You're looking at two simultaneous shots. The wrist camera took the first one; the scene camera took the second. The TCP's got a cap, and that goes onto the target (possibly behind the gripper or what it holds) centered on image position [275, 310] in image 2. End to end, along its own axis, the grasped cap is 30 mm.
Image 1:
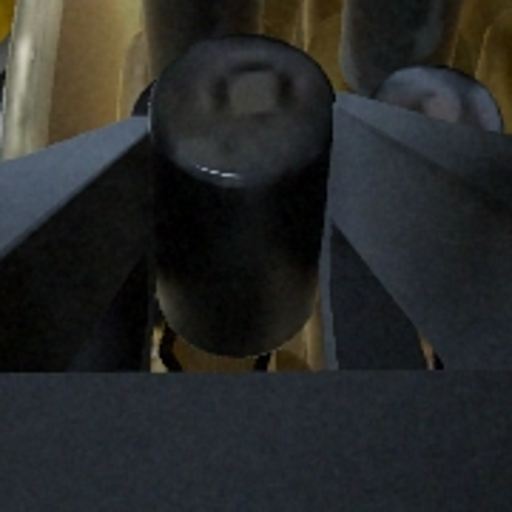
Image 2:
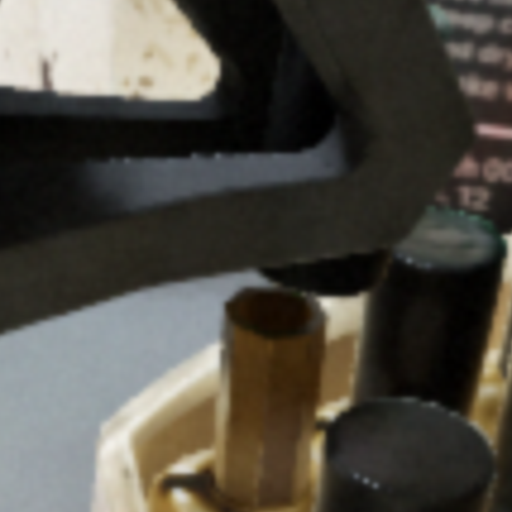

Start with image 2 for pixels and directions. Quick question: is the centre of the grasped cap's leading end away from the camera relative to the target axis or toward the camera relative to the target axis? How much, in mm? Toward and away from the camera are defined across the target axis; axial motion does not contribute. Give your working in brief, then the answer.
Image 2: lower end at [313, 265], target at [275, 310]
Image 1: lower end at [238, 287], target at [216, 343]
Let g be the gap along the axis, d the offset away from image 2's camera, and s the offset to the right in image 2
s ≈ 3.7 mm
In image 2 it looks 5.5 mm out along the axis: 0.84 g + 0.54 d - 0.01 s = 5.5
In image 1 it looks 2.4 mm across the axis (right is positive): -0.77 d + 0.64 s = 2.4
Solving: g = 6.6 mm, d = 0.0 mm
Answer: 0.0 mm

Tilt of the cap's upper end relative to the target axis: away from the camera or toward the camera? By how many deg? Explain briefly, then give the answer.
If it were straight, the cap would be seen about 60° from end-on
It's seen about 62° from end-on
Its upper end leans 62 - 60 = 2° away from the camera, so its lower end points toward the camera
Answer: Away, 2°

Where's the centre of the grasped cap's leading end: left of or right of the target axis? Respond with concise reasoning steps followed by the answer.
Lower end at [313, 265], target at [275, 310]
Gap along the axis ≈ 6.6 mm
Pushed straight on, it lands at [307, 314]
Its miss has a component of 32.6 px right
Scale that way ≈ 8.91 px/mm
Offset = 32.6 / 8.91 = 3.7 mm
Answer: Right
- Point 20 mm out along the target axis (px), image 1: [211, 254]
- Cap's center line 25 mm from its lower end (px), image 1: [242, 133]
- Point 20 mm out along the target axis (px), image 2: [289, 154]
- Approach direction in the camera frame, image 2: [0.06, 0.84, 0.53]
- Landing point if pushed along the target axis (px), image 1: [239, 315]

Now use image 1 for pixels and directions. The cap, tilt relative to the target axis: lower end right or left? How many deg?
Left, 2°

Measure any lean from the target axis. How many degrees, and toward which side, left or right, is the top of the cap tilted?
2 degrees, right

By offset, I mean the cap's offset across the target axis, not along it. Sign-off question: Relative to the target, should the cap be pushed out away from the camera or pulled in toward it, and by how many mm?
In toward the camera, 2.8 mm

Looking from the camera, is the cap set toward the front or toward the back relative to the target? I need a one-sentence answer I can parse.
It is set toward the back.

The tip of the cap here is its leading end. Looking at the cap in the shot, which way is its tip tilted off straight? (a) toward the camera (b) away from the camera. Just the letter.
a

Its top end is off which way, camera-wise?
Away from the camera.
